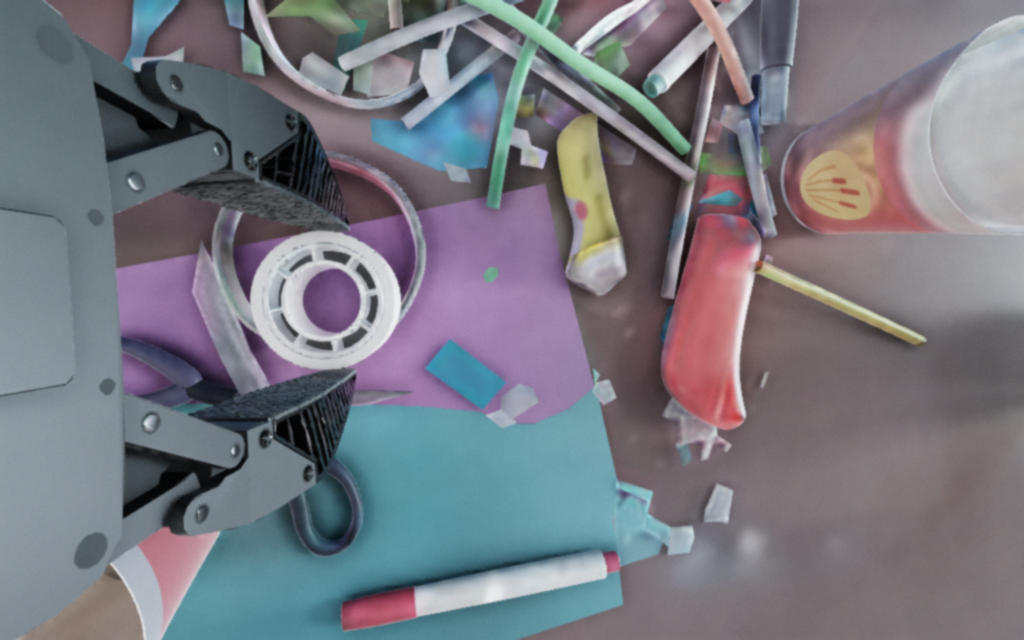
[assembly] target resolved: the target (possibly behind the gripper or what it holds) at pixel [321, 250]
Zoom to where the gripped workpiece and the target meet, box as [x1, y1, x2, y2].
[70, 10, 550, 490]
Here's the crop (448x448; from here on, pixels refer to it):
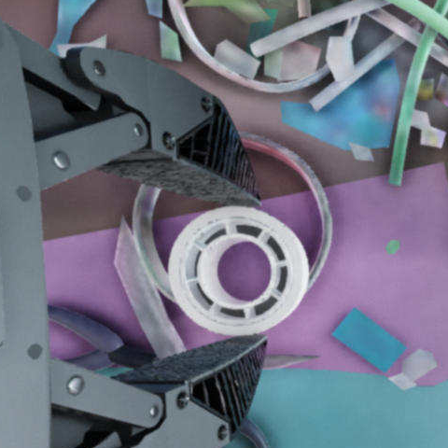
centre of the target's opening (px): (234, 224)
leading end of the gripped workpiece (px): (248, 271)
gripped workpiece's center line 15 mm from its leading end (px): (240, 271)
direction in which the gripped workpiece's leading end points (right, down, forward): [-0.13, -0.04, 0.99]
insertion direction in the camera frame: [-0.18, -0.04, 0.98]
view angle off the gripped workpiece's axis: 12.4°

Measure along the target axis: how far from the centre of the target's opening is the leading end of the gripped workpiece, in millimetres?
Unclear from nearly end-on: roughly 4 to 28 mm. A look from the side would help.
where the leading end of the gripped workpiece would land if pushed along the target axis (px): (252, 271)
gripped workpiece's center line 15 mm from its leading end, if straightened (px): (242, 271)

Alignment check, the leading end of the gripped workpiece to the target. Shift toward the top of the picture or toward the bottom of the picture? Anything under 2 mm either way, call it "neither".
up

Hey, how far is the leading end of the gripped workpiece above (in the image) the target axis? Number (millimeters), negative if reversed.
-21.3

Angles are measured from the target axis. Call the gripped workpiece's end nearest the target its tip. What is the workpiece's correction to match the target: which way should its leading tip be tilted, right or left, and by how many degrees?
Left, 3.0 degrees

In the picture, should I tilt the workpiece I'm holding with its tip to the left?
Yes
